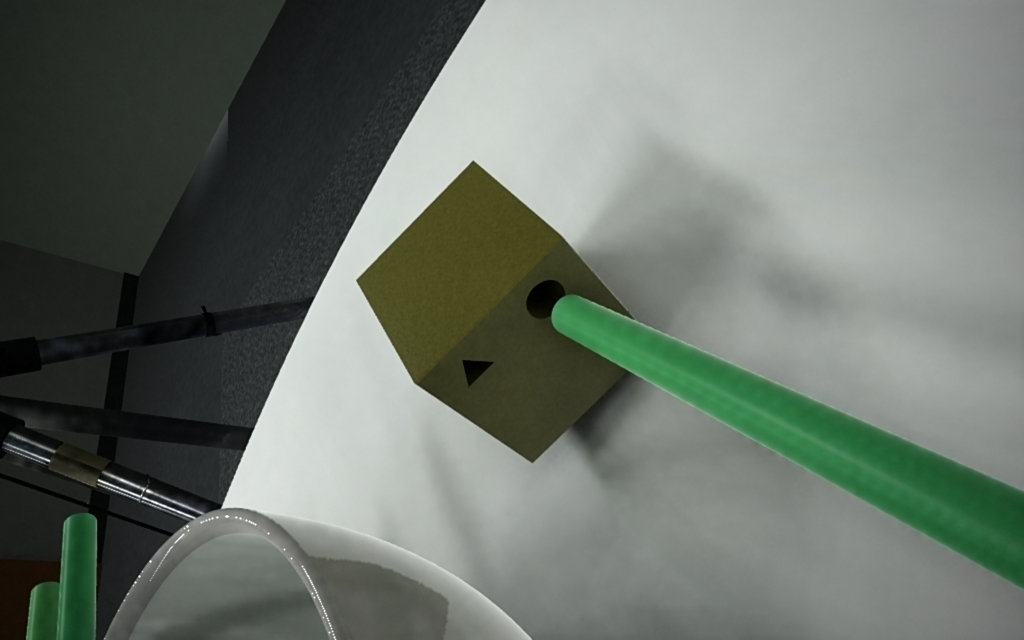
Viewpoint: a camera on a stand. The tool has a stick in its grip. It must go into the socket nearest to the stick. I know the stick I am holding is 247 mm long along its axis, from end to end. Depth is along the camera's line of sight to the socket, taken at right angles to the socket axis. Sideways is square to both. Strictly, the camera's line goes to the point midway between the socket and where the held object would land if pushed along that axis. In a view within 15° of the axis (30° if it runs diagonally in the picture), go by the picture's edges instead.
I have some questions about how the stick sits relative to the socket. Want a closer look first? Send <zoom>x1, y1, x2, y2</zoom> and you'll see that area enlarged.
<zoom>460, 220, 680, 440</zoom>
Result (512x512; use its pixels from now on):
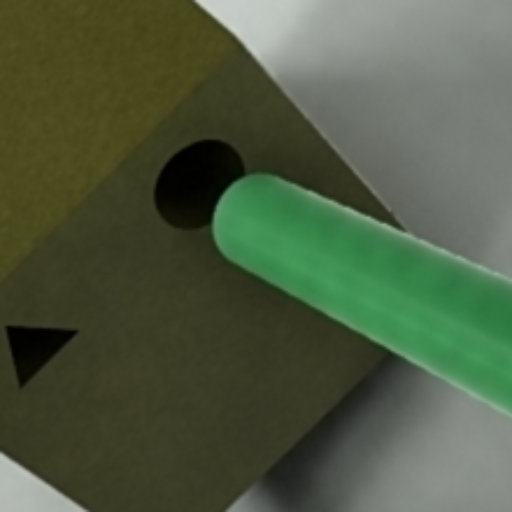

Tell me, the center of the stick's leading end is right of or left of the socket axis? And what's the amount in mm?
Right, 1.3 mm

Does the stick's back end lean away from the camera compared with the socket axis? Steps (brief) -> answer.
Leading end at [255, 219]
30 mm back along its center line: [471, 328]
If it were straight, that would be at [466, 432]
The difference has a component of 58.0 px toward the camera
At about 8.89 px/mm, that's 58.0 / 8.89 = 6.5 mm
Its back end leans asin(6.5 / 30) = 13° that way, so its leading end points away from the camera
=> No

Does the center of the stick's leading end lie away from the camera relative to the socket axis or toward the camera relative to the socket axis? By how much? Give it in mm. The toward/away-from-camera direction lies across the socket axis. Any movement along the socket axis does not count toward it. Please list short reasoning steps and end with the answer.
Leading end at [255, 219], socket at [200, 185]
Gap along the axis ≈ 9.2 mm
Pushed straight in, it lands at [203, 167]
Its miss has a component of 9.8 px toward the camera
Scale that way ≈ 8.45 px/mm
Offset = 9.8 / 8.45 = 1.2 mm
=> Toward, 1.2 mm

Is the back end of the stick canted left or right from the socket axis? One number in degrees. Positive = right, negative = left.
10

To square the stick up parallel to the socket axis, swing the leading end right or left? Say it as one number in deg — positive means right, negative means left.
10
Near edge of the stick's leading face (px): [225, 191]
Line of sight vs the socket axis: 42 degrees
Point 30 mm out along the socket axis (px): [387, 378]
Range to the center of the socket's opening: 14.4 cm
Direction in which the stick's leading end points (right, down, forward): [-0.41, -0.25, 0.87]
